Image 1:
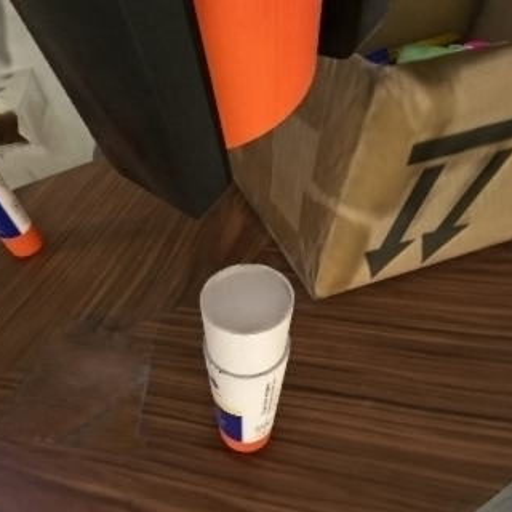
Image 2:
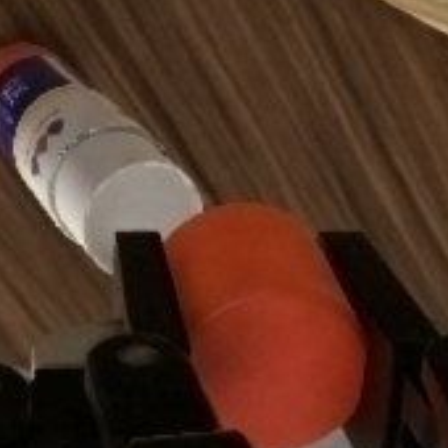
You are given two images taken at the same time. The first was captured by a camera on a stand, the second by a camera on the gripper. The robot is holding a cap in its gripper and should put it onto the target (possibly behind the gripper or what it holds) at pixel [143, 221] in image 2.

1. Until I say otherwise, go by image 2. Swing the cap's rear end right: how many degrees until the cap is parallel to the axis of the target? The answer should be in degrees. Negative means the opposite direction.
13
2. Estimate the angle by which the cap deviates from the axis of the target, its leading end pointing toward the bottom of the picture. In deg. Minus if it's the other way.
-5
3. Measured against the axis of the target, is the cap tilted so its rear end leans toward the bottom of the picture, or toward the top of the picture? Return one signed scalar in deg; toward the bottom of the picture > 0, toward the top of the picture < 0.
5
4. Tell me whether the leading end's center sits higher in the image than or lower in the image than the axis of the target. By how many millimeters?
Higher, 5.9 mm
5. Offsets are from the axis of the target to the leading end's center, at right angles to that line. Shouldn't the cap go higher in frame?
No
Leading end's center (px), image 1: (219, 81)
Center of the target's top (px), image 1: (246, 297)
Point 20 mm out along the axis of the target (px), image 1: (246, 225)
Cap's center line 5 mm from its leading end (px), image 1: (212, 36)
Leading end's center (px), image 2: (235, 281)
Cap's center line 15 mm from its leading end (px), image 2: (256, 335)
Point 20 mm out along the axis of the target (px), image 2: (183, 264)
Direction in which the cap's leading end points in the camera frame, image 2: [-0.03, -0.42, 0.91]
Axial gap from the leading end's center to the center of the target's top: 40.4 mm
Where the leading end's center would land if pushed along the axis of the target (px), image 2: (145, 192)
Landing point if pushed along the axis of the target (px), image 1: (230, 285)
